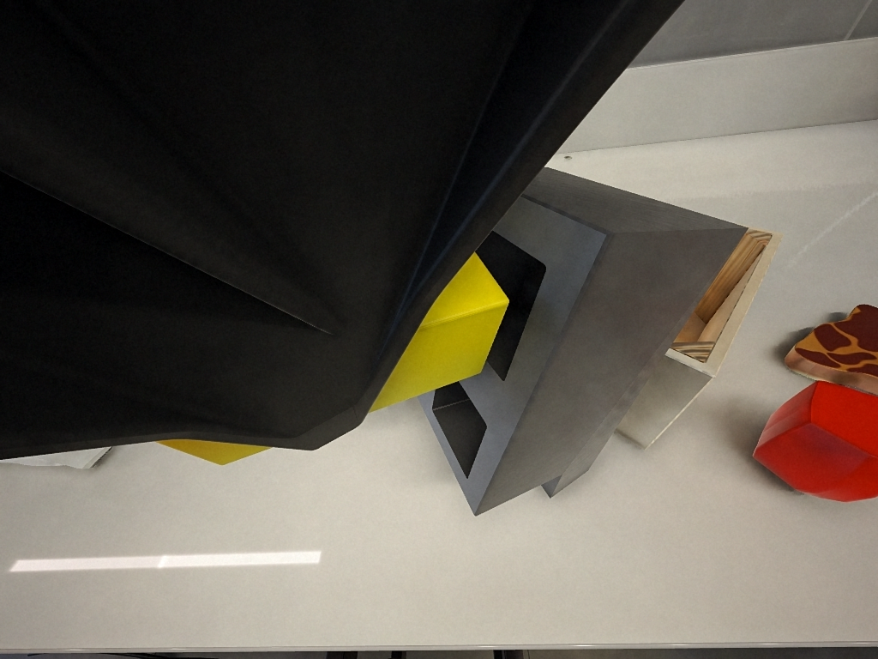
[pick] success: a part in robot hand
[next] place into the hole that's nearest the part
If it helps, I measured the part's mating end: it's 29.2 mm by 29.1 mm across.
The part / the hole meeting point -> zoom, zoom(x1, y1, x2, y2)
zoom(350, 140, 670, 460)
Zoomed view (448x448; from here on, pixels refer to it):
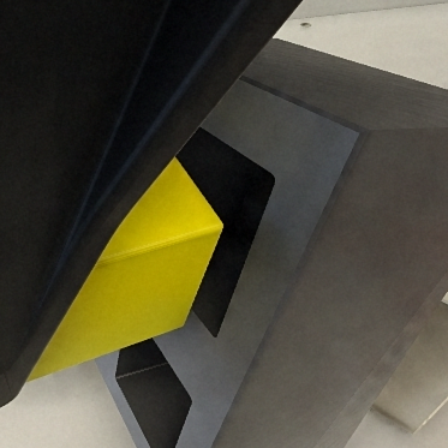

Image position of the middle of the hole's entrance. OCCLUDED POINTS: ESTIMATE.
(189, 218)

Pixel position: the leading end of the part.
(162, 219)

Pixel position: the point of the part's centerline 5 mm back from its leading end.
(136, 226)

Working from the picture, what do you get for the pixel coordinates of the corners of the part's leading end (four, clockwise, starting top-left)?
(136, 97), (227, 224), (185, 327), (124, 216)

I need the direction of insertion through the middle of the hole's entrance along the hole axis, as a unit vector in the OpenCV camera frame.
[0.90, -0.16, 0.40]

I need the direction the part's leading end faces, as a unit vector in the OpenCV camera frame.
[0.92, -0.28, 0.27]

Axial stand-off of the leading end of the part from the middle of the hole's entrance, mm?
5 mm

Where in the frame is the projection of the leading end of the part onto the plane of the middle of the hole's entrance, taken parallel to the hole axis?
(184, 216)

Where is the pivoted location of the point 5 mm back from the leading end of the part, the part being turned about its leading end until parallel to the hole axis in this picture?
(136, 222)

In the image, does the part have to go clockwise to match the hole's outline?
No.

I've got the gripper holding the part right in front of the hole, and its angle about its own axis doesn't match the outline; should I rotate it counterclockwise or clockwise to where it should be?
Rotate it 15° counterclockwise.

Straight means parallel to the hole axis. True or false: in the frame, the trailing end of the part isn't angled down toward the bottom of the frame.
False

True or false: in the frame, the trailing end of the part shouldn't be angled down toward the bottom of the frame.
True

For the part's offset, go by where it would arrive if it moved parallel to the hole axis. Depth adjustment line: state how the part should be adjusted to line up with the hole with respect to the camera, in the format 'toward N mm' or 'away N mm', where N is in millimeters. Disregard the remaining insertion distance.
toward 2 mm

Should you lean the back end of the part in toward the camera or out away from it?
toward
